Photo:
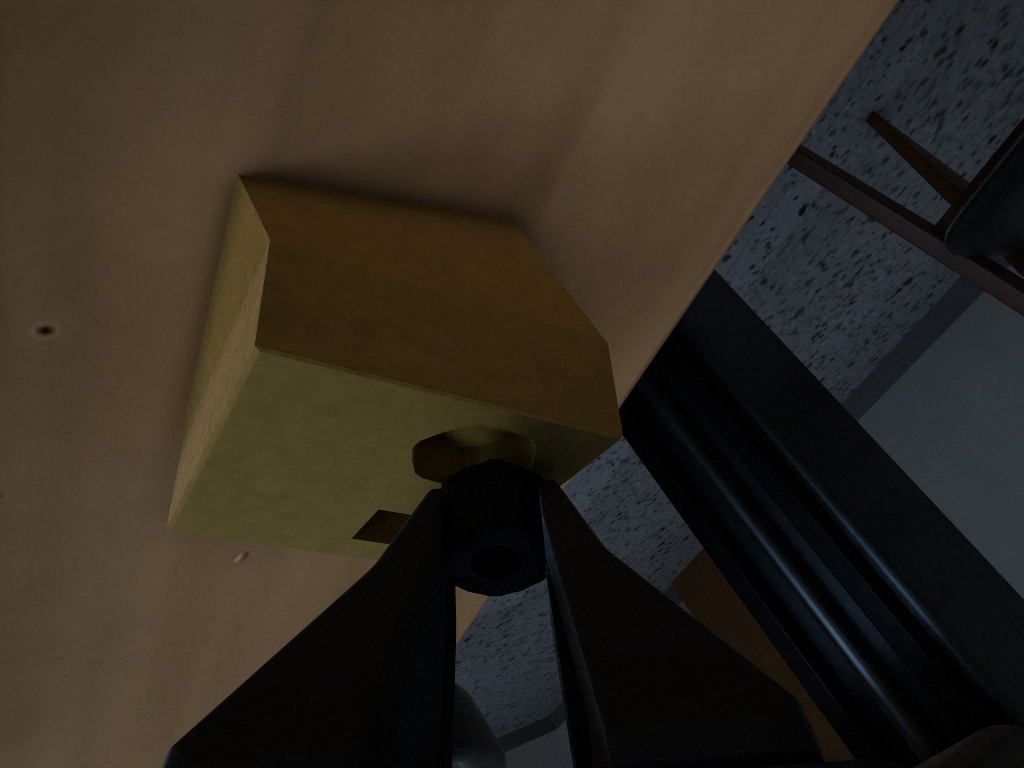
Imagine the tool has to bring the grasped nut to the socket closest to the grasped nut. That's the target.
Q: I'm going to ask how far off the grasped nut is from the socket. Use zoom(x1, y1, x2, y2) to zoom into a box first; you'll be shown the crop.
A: zoom(400, 350, 700, 650)
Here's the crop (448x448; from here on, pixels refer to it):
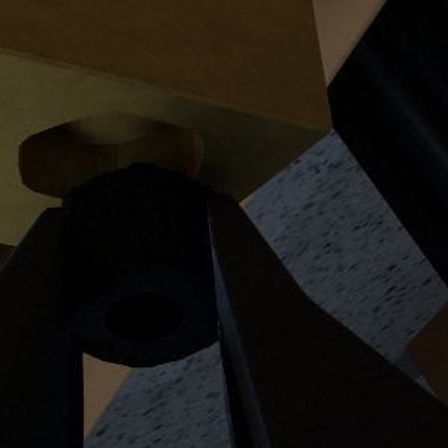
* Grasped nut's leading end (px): (139,216)
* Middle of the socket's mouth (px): (110,162)
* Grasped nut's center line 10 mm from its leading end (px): (142,278)
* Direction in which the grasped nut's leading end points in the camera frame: [-0.05, -0.65, 0.76]
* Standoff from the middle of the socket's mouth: 4.5 mm
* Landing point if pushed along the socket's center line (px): (137,184)
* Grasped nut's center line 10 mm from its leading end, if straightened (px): (143,290)
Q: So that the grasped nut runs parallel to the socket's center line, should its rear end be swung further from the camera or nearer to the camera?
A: Further
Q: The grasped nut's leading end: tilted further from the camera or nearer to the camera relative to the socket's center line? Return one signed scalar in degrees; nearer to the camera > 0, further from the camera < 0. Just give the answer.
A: -16
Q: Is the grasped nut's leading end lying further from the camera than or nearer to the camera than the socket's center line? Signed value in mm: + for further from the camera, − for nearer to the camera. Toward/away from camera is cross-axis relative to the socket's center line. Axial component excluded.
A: 6.4
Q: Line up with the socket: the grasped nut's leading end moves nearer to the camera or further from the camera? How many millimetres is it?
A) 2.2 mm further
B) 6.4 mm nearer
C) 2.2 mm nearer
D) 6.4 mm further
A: B
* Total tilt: 16 degrees
